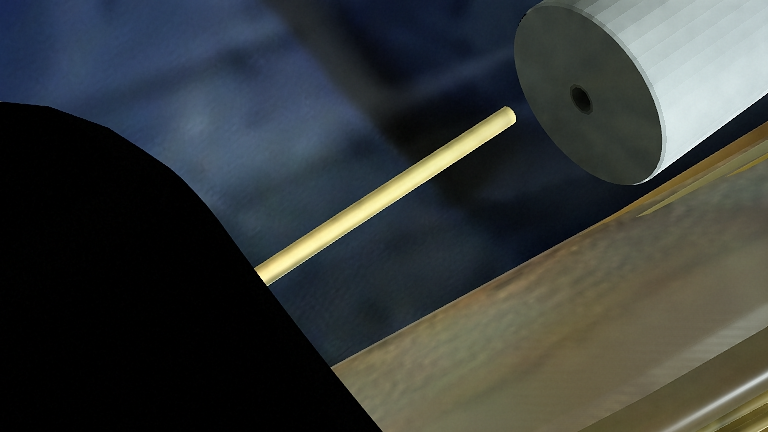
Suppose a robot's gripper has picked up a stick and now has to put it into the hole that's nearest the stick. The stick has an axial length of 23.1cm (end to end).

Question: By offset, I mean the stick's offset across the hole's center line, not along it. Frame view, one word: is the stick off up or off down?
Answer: up
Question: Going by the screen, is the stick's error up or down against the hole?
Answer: The error is up on the screen.
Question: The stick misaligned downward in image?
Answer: No
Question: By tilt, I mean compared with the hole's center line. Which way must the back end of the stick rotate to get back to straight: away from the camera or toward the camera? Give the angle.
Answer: Away from the camera, 5°
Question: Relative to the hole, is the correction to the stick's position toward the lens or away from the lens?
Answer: Toward the lens
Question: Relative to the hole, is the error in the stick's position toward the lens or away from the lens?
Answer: Away from the lens
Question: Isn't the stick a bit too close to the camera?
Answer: No
